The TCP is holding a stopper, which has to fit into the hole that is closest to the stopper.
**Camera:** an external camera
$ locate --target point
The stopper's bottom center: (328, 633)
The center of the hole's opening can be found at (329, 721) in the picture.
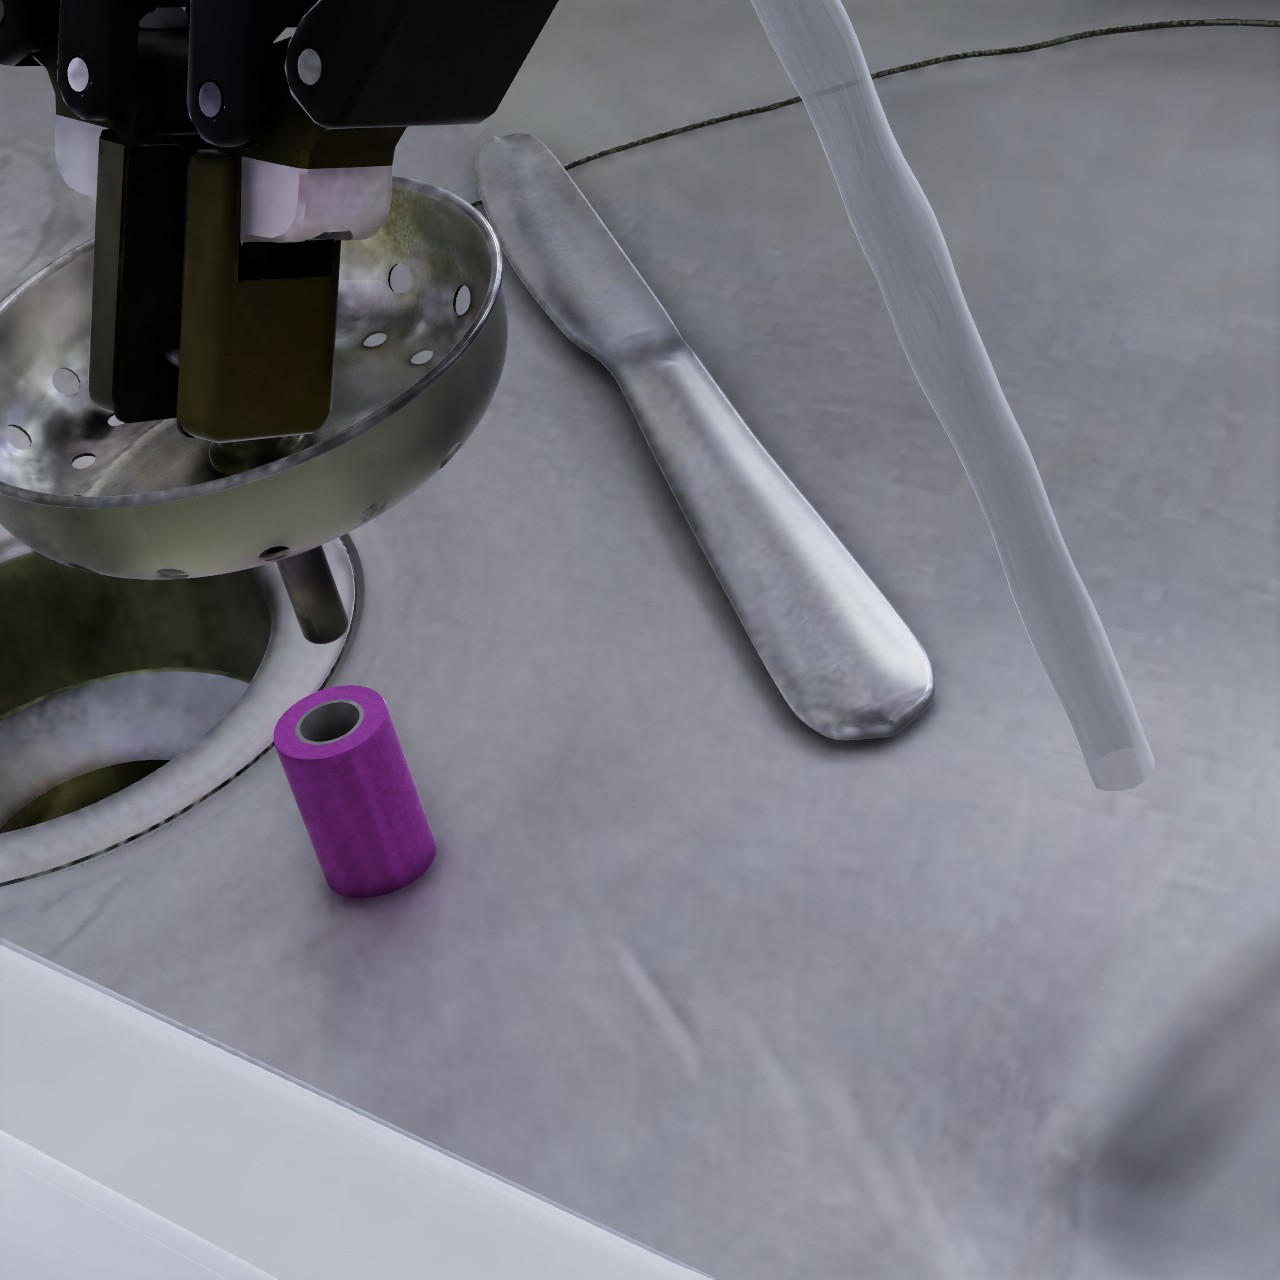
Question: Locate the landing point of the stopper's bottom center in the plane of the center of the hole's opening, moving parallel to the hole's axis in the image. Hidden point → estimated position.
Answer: (355, 708)
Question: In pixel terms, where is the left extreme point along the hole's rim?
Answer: (300, 732)
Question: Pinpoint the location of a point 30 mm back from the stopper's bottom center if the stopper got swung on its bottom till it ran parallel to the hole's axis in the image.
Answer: (265, 461)
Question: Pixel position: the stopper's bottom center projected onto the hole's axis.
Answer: (302, 647)
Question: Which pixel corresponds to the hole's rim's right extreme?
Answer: (359, 711)
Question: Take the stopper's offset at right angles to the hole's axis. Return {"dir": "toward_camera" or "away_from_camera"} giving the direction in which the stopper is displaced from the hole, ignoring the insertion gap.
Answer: {"dir": "away_from_camera"}
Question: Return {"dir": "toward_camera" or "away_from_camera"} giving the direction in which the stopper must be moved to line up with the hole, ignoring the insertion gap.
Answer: {"dir": "toward_camera"}
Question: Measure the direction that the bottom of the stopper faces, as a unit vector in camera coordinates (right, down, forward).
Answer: [0.24, 0.78, 0.57]
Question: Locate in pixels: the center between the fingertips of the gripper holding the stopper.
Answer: (211, 415)
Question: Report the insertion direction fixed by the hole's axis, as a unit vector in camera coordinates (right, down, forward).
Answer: [0.24, 0.79, 0.57]
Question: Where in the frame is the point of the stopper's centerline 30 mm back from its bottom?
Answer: (265, 461)
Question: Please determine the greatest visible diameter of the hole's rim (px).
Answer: 62 px
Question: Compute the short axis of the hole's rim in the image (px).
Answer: 35 px
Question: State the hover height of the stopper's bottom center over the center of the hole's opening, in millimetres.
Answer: 13.5 mm
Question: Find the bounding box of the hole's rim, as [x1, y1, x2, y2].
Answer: [299, 702, 359, 741]
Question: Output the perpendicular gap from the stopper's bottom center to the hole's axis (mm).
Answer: 4.2 mm
